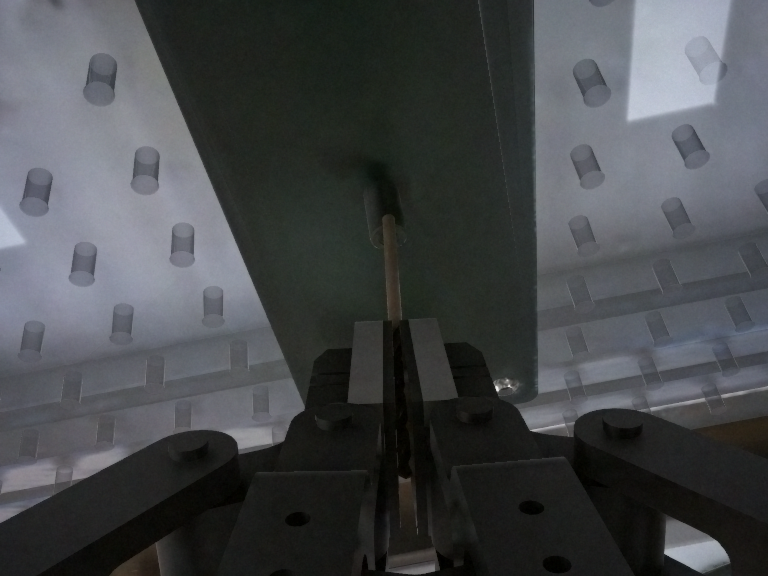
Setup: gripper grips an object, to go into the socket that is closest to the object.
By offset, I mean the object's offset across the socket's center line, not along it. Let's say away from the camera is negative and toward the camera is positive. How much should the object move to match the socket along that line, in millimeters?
-9 mm

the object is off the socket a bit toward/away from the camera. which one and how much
toward, 9 mm

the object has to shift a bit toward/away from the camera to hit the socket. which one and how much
away, 9 mm

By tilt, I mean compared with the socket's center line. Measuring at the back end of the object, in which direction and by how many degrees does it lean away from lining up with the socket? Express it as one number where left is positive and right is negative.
+4°

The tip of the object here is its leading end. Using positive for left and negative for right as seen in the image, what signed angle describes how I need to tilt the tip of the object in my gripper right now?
4°

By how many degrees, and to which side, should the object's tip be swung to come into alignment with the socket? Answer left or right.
4 degrees, left

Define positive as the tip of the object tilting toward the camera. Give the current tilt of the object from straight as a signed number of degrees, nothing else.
-4

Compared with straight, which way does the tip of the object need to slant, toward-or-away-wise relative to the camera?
Toward the camera
